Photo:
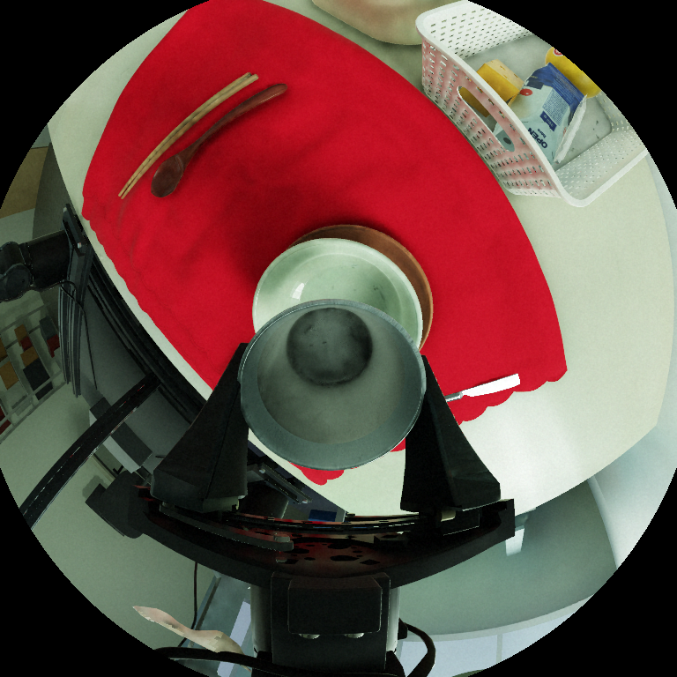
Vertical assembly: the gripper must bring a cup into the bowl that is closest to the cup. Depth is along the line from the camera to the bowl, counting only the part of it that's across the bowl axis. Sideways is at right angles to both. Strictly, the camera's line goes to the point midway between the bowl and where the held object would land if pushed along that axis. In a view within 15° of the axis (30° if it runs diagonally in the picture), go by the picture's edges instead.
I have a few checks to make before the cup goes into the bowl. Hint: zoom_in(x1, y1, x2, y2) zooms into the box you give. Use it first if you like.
zoom_in(180, 120, 530, 470)
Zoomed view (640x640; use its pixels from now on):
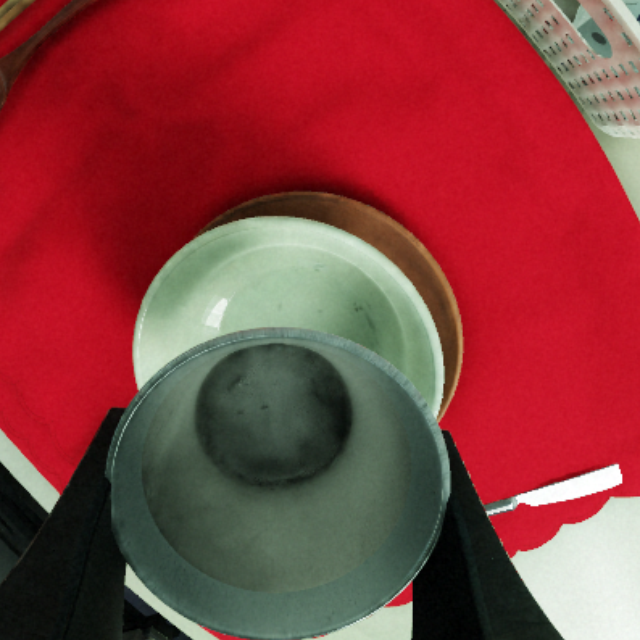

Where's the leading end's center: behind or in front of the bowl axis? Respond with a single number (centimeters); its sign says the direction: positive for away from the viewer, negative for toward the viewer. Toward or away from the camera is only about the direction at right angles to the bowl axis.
0.7

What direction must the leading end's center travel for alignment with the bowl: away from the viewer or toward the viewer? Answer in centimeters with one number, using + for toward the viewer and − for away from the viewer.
0.7

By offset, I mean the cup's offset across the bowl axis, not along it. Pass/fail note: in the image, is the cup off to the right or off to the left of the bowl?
Off to the right

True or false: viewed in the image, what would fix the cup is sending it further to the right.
False

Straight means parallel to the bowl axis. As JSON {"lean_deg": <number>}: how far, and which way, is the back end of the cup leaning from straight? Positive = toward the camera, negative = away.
{"lean_deg": 19}

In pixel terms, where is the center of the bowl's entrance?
(277, 384)

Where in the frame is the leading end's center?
(273, 415)

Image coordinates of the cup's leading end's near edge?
(304, 346)

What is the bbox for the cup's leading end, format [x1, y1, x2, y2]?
[198, 340, 348, 485]

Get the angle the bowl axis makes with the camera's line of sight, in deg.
28°

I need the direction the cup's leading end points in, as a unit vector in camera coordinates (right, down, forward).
[-0.05, -0.22, 0.97]

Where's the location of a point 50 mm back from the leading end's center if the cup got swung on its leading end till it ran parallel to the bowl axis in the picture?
(235, 498)

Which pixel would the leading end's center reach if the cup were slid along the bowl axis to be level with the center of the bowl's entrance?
(279, 402)

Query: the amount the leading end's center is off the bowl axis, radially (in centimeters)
0.8 cm
